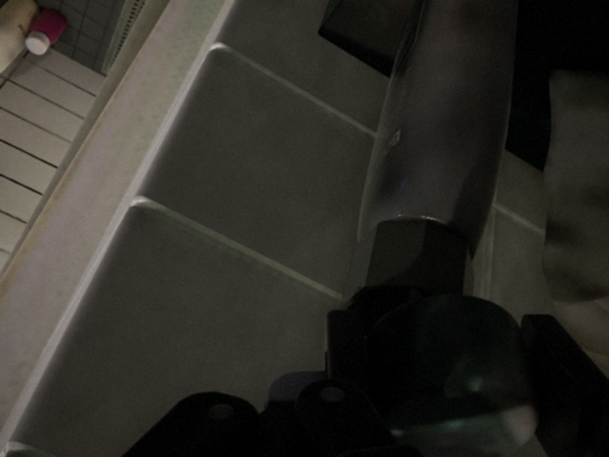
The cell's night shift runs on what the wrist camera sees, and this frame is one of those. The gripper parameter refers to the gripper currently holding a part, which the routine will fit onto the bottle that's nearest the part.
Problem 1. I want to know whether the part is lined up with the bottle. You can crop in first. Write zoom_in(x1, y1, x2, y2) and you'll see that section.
zoom_in(260, 127, 590, 457)
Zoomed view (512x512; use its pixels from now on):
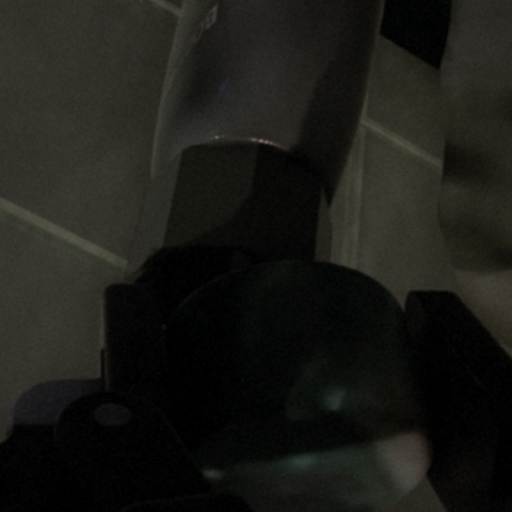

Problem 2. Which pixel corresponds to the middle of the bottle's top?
x=224, y=302

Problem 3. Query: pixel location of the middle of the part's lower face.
x=279, y=329

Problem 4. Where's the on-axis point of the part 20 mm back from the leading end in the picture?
x=299, y=452

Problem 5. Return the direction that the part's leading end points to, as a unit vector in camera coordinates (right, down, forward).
[0.00, -0.72, 0.69]

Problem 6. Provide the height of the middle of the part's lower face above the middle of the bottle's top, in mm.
5.5 mm

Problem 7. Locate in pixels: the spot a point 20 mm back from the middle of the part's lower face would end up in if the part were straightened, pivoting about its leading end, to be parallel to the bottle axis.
x=265, y=454

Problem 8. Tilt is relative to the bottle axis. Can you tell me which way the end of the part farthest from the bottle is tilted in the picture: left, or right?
Right

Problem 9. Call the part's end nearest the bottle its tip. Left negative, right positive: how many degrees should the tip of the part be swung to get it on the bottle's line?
13°

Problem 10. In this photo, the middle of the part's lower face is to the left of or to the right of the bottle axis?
Right

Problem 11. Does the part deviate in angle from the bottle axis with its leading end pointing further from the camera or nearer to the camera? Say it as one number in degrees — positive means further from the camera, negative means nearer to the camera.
4

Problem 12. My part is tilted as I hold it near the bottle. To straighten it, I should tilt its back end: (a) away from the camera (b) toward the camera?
a

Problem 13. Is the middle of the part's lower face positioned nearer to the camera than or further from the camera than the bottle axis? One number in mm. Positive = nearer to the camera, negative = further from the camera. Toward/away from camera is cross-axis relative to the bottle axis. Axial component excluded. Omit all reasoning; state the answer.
3.8

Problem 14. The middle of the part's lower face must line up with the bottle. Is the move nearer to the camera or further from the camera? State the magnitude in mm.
Further, 3.8 mm
